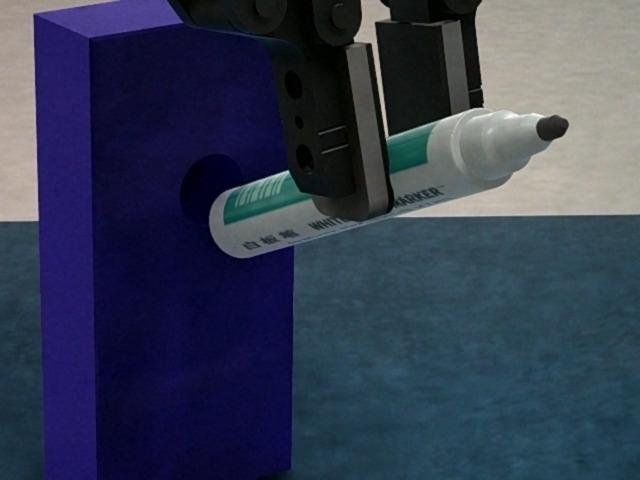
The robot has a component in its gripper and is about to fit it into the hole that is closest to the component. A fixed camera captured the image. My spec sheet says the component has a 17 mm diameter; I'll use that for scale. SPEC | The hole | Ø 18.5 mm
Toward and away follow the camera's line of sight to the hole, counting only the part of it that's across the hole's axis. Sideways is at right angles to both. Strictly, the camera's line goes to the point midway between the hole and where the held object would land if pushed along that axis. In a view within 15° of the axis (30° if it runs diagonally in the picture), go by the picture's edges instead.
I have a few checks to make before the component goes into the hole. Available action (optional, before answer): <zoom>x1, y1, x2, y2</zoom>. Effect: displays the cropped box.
<zoom>160, 40, 420, 300</zoom>
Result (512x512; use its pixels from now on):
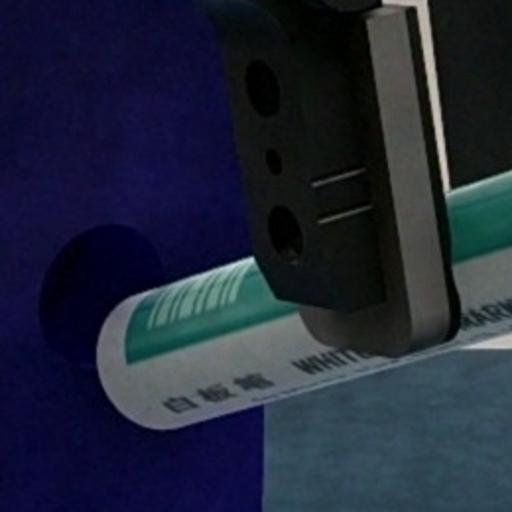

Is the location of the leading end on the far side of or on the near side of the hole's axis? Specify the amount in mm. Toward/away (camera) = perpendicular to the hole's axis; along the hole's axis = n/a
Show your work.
Leading end at [156, 361], hole at [102, 296]
Gap along the axis ≈ 12.1 mm
Pushed straight in, it lands at [102, 334]
Its miss has a component of 17.2 px to the far side
Scale that way ≈ 6.41 px/mm
Offset = 17.2 / 6.41 = 2.7 mm
=> far side, 2.7 mm

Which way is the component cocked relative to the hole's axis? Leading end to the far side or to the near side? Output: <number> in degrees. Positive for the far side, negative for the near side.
16

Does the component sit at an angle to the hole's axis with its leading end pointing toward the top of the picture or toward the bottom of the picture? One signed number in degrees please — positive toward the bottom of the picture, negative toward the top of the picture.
20
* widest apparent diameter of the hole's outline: 150 px
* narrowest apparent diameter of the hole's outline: 118 px
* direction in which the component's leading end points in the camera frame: [-0.51, 0.14, 0.85]
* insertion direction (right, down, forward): [-0.58, -0.29, 0.76]
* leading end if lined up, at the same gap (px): [156, 323]
